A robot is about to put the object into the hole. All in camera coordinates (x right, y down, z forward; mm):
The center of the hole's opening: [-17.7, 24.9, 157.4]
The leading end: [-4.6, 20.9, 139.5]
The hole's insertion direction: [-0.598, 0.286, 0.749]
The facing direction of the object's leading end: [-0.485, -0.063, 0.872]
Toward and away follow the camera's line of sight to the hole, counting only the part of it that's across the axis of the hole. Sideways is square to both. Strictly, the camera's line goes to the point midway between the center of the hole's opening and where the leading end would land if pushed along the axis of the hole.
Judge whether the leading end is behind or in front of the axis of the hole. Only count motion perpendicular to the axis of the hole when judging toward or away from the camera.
in front
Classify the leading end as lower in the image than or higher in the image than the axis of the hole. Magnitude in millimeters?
lower, 2.4 mm
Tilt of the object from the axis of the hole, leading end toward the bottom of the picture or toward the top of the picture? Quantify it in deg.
up, 18.2°
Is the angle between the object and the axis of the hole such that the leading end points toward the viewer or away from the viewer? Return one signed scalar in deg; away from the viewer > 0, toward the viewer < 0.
13.2
